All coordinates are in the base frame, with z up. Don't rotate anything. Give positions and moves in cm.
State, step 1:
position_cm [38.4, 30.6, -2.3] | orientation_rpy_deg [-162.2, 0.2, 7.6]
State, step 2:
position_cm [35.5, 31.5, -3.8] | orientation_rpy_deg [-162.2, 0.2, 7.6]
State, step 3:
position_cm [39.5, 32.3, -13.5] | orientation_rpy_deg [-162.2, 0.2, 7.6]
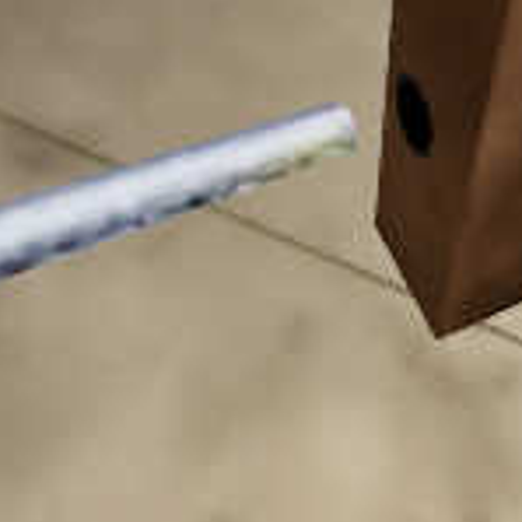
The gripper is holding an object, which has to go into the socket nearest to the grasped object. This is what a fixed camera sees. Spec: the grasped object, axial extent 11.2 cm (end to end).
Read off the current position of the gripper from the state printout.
[39.5, 32.3, -13.5]
